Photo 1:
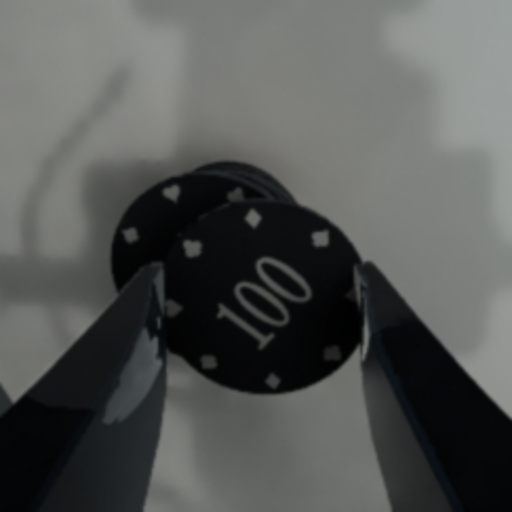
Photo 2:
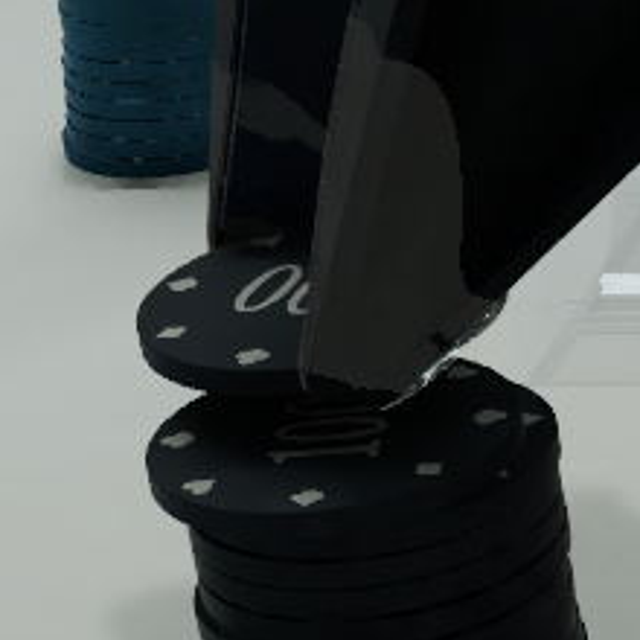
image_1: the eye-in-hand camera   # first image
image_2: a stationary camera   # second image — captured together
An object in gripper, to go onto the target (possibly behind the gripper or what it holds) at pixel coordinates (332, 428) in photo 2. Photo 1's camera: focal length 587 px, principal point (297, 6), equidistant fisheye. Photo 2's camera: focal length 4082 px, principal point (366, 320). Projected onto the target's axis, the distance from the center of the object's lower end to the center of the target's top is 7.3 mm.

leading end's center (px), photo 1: (264, 298)
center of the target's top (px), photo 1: (205, 269)
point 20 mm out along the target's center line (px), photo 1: (189, 304)
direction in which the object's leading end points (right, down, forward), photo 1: [-0.01, 0.15, 0.99]
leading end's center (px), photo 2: (324, 315)
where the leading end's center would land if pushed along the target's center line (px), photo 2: (335, 380)
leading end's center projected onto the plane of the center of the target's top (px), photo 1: (265, 285)
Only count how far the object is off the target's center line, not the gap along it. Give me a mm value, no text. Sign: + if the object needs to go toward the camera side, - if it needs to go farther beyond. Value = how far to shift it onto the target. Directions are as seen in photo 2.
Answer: 12.0
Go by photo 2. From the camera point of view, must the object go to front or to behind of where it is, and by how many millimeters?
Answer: To front, 12.0 mm
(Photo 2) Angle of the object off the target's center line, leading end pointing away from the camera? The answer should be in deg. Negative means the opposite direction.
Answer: +1
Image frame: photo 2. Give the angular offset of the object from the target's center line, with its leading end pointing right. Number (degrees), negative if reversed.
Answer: +1
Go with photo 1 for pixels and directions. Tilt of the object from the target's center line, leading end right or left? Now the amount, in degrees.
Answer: 1° right
